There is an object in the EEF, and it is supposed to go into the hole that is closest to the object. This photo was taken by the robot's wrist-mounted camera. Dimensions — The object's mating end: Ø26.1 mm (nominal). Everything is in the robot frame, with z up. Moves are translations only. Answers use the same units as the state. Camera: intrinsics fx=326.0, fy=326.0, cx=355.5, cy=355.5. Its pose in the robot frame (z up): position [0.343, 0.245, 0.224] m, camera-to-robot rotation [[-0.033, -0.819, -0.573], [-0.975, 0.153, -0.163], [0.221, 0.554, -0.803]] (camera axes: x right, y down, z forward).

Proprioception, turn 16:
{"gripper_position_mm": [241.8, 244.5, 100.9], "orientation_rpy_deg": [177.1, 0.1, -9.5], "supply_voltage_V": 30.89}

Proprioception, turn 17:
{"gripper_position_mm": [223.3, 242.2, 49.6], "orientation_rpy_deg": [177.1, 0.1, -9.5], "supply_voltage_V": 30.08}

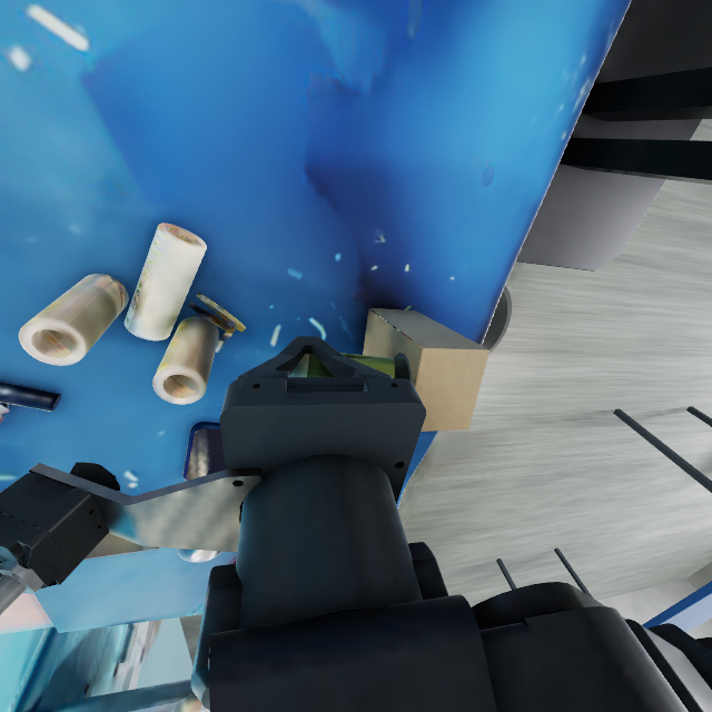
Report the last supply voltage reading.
30.08 V
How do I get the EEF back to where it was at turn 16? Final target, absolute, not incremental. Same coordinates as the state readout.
[241.8, 244.5, 100.9]
